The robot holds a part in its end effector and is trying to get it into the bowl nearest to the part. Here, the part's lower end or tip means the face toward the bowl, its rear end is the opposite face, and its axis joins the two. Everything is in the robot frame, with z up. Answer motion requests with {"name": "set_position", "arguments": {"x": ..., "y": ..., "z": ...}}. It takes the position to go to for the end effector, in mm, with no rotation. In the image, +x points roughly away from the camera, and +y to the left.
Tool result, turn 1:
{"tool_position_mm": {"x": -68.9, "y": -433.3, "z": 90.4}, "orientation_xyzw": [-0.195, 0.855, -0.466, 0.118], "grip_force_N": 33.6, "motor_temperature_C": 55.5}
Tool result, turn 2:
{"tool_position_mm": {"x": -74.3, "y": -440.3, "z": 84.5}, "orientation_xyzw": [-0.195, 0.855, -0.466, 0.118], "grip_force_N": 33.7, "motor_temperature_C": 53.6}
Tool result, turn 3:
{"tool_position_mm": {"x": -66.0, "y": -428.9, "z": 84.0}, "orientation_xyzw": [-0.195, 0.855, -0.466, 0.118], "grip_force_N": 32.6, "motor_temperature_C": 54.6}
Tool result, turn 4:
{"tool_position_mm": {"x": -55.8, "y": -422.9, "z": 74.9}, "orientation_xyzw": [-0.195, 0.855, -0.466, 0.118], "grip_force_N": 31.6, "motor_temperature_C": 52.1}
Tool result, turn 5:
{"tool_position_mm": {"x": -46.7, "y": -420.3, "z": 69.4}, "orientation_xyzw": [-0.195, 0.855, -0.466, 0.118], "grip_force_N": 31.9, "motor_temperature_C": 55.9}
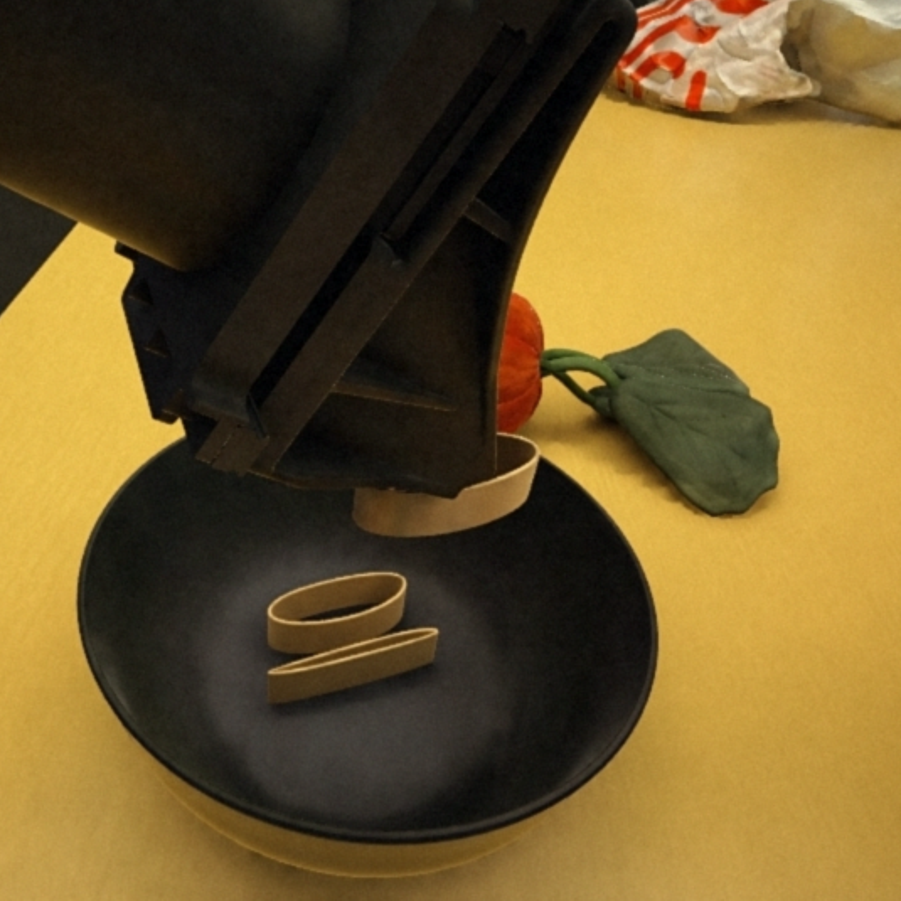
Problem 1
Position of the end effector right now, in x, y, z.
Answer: {"x": -46.7, "y": -420.3, "z": 69.4}
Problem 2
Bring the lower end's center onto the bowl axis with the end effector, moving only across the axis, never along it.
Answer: {"name": "set_position", "arguments": {"x": -40.7, "y": -401.8, "z": 69.4}}
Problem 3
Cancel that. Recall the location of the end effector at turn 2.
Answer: {"x": -74.3, "y": -440.3, "z": 84.5}
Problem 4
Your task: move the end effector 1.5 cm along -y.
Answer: {"name": "set_position", "arguments": {"x": -46.7, "y": -435.3, "z": 69.4}}
